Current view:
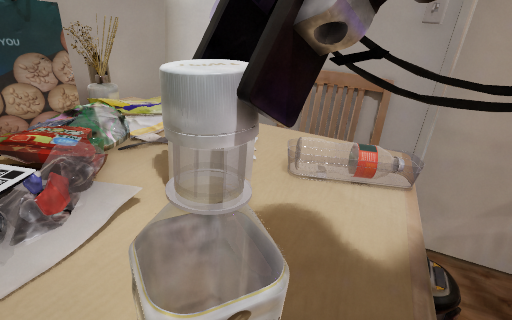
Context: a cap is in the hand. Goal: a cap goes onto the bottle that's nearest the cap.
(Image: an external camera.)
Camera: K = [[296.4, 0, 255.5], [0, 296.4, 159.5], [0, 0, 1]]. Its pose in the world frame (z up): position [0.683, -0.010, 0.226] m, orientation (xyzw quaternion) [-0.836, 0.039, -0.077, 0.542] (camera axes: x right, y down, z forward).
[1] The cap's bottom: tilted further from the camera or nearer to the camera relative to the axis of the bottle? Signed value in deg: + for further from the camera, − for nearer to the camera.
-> 1
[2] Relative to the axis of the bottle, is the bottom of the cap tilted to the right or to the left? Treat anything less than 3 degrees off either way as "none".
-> right
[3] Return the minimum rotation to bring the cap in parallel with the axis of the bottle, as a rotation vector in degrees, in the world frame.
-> [-1, 5, 0]
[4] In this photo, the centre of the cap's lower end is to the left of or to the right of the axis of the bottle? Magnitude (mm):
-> right, 1 mm
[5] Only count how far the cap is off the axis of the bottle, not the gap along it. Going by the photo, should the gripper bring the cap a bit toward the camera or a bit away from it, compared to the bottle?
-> A bit away from the camera, 2 mm.
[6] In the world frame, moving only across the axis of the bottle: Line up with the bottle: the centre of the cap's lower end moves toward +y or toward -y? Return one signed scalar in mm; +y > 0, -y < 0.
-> 2
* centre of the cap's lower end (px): (212, 130)
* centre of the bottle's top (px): (210, 137)
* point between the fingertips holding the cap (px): (231, 103)
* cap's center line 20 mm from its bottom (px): (208, 70)
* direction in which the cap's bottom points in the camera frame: [-0.01, 0.90, 0.43]
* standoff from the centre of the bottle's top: 3 mm
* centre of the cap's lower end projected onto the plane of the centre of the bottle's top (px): (212, 138)
